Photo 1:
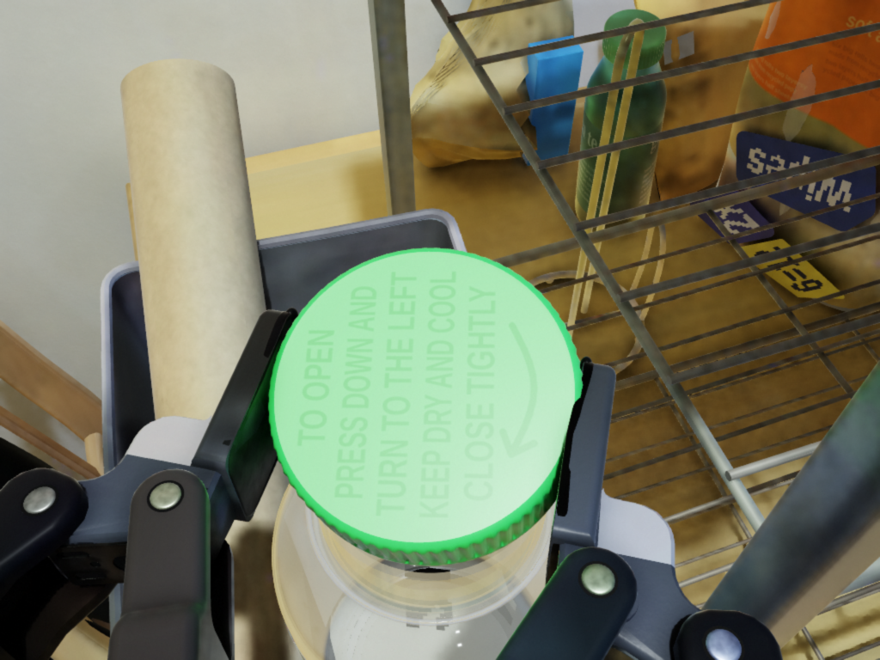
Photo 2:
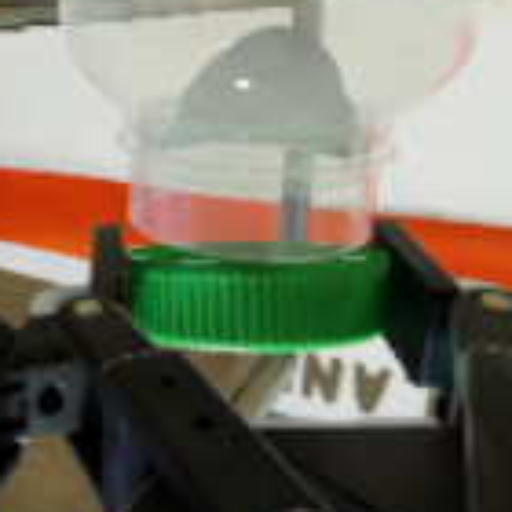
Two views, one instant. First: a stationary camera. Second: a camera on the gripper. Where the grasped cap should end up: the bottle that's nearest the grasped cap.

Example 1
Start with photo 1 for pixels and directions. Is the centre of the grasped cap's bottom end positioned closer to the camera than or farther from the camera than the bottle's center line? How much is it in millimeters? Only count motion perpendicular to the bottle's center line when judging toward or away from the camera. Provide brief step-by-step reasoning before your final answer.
Photo 1: leading end at (431, 412), bottle at (431, 459)
Photo 2: leading end at (243, 250), bottle at (245, 219)
Let g be the gap along the axis, d the offset away from photo 1's camera, and s the offset to the right in photo 1
s ≈ 0.3 mm
In photo 1 it looks 9.4 mm out along the axis: 0.47 g + 0.88 d = 9.4
In photo 2 it looks 6.9 mm out along the axis: 0.95 g - 0.31 d - 0.02 s = 6.9
Solving: g = 9.2 mm, d = 5.8 mm
Answer: 5.8 mm farther
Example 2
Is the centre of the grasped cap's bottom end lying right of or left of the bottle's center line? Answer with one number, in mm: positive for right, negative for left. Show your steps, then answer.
Leading end at (431, 412), bottle at (431, 459)
Gap along the axis ≈ 9.2 mm
Pushed straight on, it lands at (432, 435)
Its miss has a component of 1.7 px right
Scale that way ≈ 4.85 px/mm
Offset = 1.7 / 4.85 = 0.4 mm
Answer: 0.4
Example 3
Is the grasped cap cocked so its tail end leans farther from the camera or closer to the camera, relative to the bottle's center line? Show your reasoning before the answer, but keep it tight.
Leading end at (431, 412)
10 mm back along its center line: (426, 398)
If it were straight, that would be at (430, 384)
The difference has a component of 12.0 px closer to the camera
At about 4.47 px/mm, that's 12.0 / 4.47 = 2.7 mm
Its tail end leans asin(2.7 / 10) = 16° that way, so its leading end points farther from the camera
Answer: Closer
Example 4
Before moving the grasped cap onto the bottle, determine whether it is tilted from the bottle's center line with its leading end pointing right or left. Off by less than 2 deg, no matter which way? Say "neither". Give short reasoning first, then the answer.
Leading end at (431, 412)
10 mm back along its center line: (426, 398)
If it were straight, that would be at (430, 384)
The difference has a component of 5.0 px left
At about 5.29 px/mm, that's 5.0 / 5.29 = 0.9 mm
Its tail end leans asin(0.9 / 10) = 5° that way, so its leading end points right
Answer: Right
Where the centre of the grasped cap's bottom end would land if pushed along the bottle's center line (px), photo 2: (245, 211)
